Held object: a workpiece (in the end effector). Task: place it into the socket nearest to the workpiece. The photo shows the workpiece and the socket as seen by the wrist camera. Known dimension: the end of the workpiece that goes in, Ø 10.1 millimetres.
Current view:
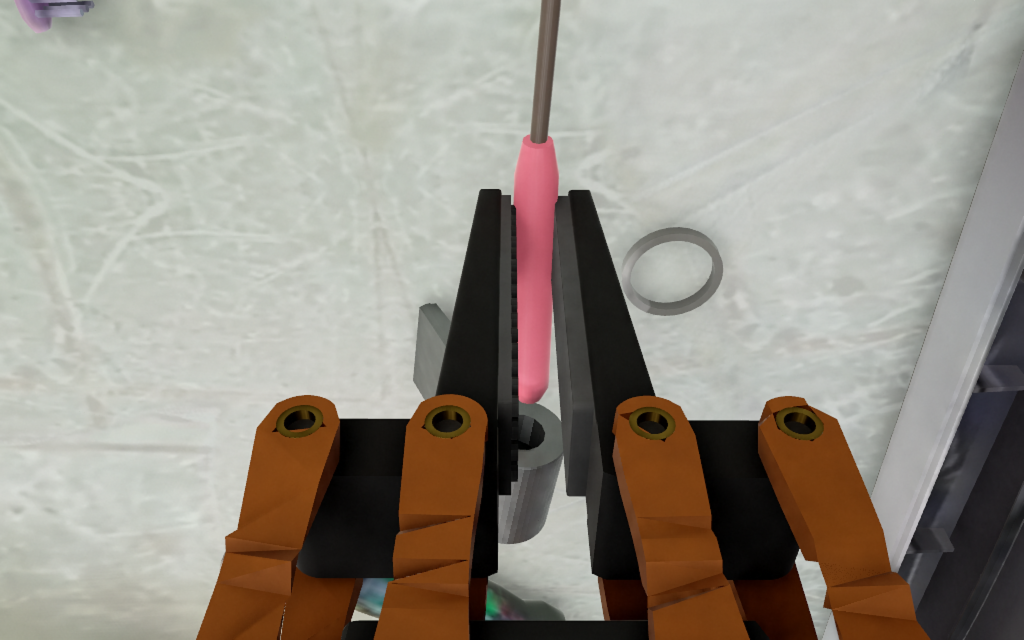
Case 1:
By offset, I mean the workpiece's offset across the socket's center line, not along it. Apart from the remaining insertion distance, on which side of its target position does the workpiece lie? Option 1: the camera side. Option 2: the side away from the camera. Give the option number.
2
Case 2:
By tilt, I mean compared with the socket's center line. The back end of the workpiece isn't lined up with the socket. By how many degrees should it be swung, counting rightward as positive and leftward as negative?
+5.7°
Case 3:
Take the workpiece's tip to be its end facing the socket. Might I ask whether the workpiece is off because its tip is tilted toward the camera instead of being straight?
No
